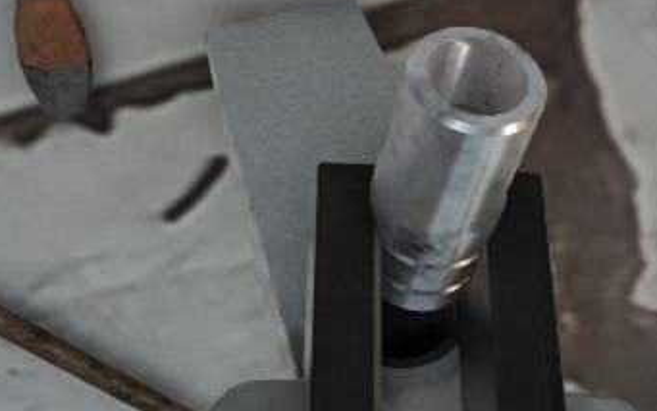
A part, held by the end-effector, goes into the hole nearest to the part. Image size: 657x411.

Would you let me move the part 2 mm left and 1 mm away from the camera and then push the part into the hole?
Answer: Not yet. Swing the part's tail end 11° left and 7° away from the camera, pivoting on its leading end. Then make that move, and slide it straight in.
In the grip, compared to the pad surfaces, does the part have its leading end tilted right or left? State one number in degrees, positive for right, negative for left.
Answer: -2
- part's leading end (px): (413, 257)
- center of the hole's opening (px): (400, 305)
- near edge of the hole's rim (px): (402, 358)
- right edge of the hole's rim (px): (459, 305)
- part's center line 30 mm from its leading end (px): (460, 125)
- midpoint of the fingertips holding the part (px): (419, 198)
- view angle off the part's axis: 32°
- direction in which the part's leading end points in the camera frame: [-0.11, 0.68, 0.72]
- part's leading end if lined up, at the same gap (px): (398, 249)
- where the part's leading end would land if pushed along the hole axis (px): (415, 314)
